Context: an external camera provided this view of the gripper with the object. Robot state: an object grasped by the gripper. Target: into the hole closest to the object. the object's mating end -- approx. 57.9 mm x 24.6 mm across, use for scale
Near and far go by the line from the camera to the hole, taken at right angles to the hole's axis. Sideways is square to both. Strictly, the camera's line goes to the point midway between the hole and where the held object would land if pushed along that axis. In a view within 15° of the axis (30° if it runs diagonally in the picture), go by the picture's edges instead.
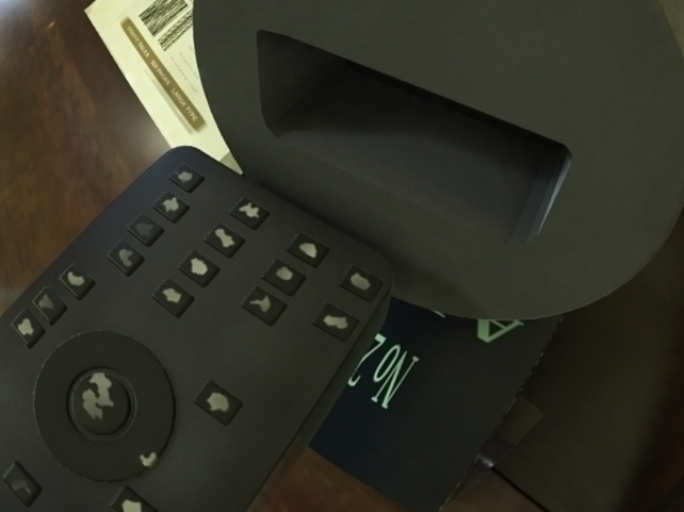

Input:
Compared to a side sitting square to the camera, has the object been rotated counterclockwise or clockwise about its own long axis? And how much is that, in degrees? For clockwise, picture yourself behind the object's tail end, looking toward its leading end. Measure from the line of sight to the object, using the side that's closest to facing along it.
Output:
Counterclockwise, 23.9°

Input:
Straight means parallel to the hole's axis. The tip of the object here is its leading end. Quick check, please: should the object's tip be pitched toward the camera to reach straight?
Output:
No

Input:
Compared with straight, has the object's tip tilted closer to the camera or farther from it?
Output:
Closer to the camera.

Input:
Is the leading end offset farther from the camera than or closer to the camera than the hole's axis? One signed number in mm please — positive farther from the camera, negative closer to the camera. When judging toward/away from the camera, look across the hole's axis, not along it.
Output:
36.4

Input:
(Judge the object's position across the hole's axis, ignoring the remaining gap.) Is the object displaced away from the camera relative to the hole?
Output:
Yes

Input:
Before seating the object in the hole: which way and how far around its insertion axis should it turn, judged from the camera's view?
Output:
counterclockwise 2.8°

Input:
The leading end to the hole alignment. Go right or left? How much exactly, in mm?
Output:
Right, 4.1 mm
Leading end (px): (284, 224)
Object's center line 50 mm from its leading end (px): (138, 403)
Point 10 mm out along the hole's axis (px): (359, 174)
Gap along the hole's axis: 6.6 mm
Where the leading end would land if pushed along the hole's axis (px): (301, 206)
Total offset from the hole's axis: 36.6 mm
